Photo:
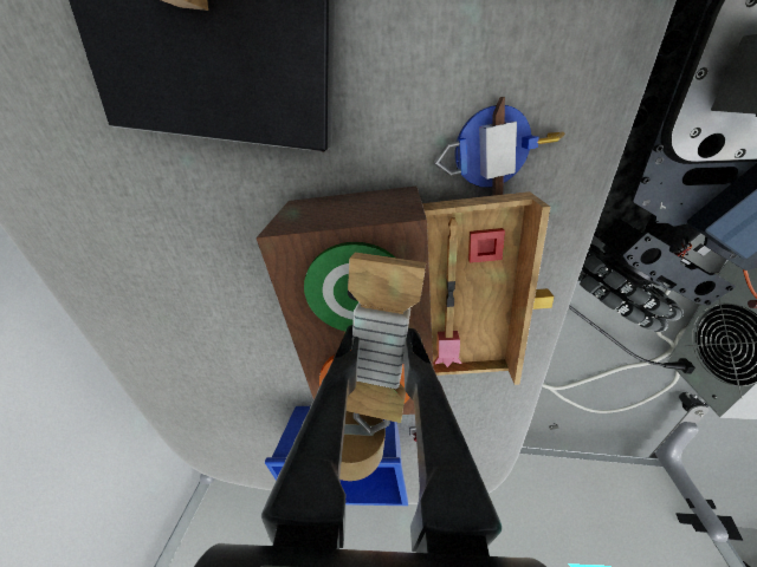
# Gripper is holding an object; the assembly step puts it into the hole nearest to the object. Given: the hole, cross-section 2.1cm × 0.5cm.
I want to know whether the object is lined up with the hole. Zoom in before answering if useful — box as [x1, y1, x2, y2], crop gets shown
[300, 330, 450, 480]
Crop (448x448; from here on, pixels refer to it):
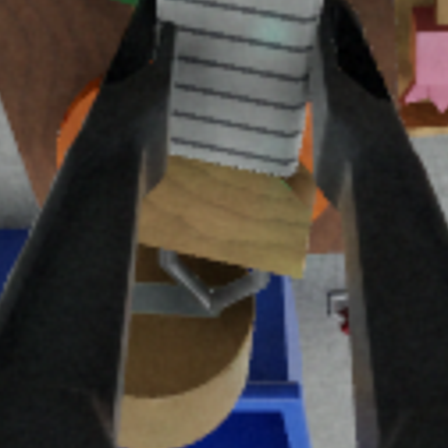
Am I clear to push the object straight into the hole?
Not yet. Swing the object's rear end 10° toward the camera, pivoting on its leading end. Roll it 10° counterclockwise, as seen from its rear end. Move the object 9.4 mm left and 2.7 mm away from the camera. Then push it straight in.
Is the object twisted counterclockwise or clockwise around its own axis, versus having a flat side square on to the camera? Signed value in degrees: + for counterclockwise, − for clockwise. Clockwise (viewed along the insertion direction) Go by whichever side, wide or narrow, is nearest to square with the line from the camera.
-8
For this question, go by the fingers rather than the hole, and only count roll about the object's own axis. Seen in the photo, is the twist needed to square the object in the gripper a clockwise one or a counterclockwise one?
It's a counterclockwise twist.
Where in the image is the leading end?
(209, 309)
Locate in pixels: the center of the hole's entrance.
(155, 298)
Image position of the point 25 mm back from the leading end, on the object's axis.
(220, 198)
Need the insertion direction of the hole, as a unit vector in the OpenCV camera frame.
[-0.06, 0.84, 0.54]
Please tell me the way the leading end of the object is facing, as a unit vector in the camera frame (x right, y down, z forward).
[-0.09, 0.92, 0.39]
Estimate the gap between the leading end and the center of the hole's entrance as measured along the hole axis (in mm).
1.4
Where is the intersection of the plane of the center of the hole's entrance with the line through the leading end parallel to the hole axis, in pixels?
(208, 314)
